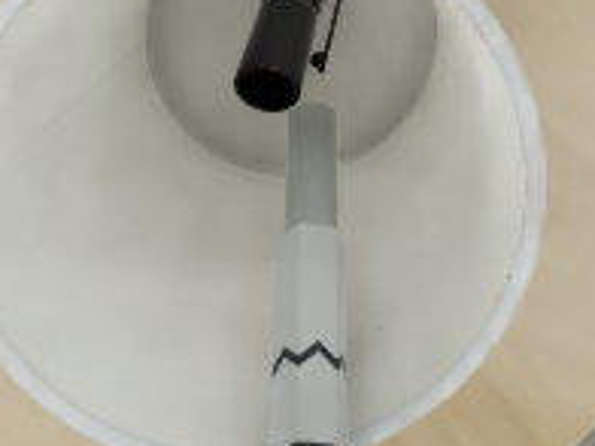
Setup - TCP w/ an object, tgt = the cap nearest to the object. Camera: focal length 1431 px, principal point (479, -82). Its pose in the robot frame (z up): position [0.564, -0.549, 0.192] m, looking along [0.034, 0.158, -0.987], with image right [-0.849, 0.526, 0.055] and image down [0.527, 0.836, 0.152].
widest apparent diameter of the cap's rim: 57 px
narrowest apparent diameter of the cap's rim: 38 px

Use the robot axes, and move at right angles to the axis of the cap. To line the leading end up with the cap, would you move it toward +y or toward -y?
-y
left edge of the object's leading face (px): (287, 116)
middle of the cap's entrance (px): (266, 89)
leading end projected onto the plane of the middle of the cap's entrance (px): (318, 94)
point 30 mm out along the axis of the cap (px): (228, 222)

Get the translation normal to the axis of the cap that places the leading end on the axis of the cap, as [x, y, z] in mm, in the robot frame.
[7.7, -5.5, -1.3]

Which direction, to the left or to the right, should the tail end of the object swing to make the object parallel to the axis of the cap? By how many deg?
left, 10 deg
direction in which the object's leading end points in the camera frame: [-0.08, -0.65, 0.76]
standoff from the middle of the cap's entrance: 6.2 mm
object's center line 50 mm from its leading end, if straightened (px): (249, 367)

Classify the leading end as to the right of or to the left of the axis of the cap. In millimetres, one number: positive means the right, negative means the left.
9.2
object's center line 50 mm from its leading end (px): (309, 370)
